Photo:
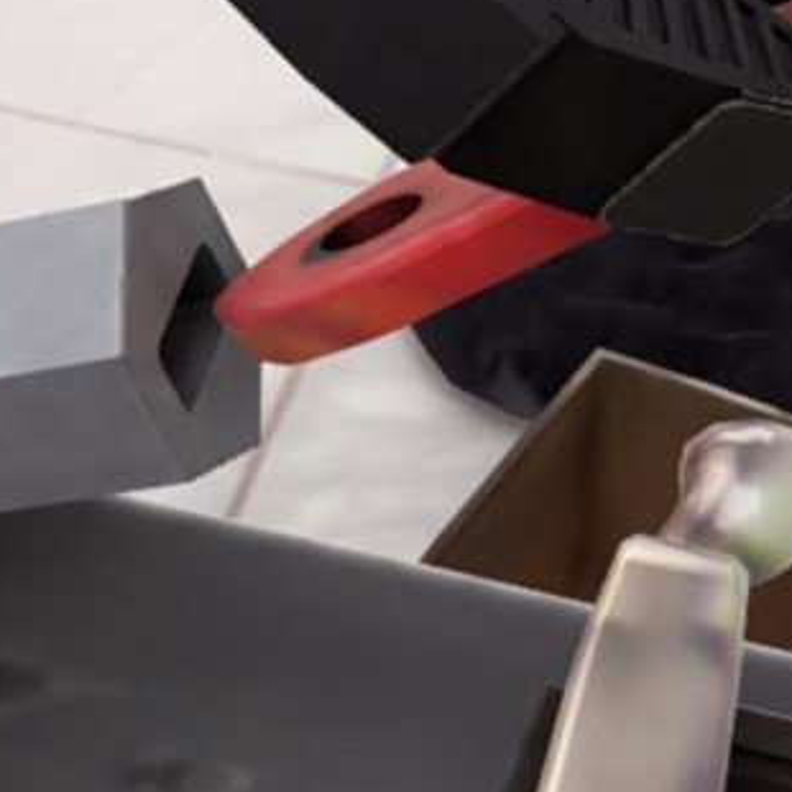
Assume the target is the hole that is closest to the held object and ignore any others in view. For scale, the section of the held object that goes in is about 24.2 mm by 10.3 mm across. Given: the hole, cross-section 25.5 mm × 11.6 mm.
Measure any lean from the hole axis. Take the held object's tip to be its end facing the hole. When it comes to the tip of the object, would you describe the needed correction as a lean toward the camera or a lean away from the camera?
Toward
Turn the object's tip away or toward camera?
toward
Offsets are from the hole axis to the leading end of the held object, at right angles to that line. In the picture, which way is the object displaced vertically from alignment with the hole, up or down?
Down
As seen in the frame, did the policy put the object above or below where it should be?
Below
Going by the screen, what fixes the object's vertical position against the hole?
Bring it higher
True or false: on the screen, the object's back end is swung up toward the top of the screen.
True
